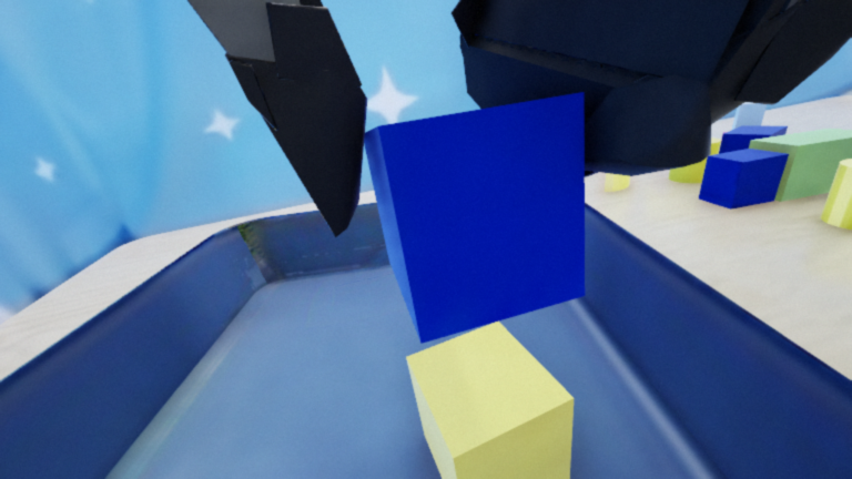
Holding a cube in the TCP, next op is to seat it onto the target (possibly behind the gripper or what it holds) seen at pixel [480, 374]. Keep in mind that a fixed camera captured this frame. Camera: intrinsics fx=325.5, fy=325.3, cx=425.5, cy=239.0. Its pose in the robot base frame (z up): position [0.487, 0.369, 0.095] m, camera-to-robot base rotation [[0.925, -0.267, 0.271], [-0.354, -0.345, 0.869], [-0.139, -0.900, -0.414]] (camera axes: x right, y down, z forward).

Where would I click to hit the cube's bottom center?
[466, 274]
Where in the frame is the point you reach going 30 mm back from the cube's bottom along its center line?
[445, 118]
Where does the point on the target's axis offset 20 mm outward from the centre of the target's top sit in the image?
[473, 303]
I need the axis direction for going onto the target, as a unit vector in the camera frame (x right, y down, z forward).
[0.14, 0.90, 0.41]
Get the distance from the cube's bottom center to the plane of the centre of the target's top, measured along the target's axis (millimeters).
26 mm
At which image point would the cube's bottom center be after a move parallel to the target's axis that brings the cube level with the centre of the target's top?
[475, 370]
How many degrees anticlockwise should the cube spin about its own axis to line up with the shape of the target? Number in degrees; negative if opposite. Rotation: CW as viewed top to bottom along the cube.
6
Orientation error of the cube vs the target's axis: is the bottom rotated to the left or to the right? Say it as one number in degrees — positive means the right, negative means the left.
2
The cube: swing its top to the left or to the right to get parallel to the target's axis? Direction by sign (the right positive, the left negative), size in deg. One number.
2
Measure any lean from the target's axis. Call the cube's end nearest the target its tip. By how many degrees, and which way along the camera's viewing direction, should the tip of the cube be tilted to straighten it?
6° away from the camera
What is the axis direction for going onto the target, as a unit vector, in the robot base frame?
[0.00, 0.00, -1.00]
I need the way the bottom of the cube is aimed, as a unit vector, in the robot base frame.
[-0.02, -0.10, -0.99]
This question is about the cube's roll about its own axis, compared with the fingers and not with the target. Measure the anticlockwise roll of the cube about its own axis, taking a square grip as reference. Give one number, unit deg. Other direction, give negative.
-7
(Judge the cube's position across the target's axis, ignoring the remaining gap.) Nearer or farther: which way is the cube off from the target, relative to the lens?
Farther
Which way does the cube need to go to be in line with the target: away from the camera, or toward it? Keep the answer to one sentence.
It needs to go toward the camera.
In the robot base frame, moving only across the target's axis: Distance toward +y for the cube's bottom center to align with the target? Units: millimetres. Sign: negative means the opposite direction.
-2
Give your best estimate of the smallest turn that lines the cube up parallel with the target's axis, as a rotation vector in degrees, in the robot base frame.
[6, -1, 0]
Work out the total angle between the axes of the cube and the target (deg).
6 degrees
